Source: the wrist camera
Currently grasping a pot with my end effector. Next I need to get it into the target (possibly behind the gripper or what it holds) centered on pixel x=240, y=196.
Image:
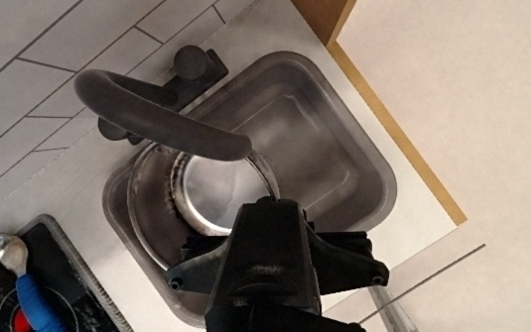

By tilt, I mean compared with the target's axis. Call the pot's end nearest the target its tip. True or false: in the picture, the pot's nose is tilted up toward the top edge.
True
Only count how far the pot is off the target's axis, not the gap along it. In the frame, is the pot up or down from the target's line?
It's up from the line in the frame.
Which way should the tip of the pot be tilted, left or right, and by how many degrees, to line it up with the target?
Left, 9 degrees
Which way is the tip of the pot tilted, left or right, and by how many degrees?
Right, 9 degrees
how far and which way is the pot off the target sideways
11.0 mm left
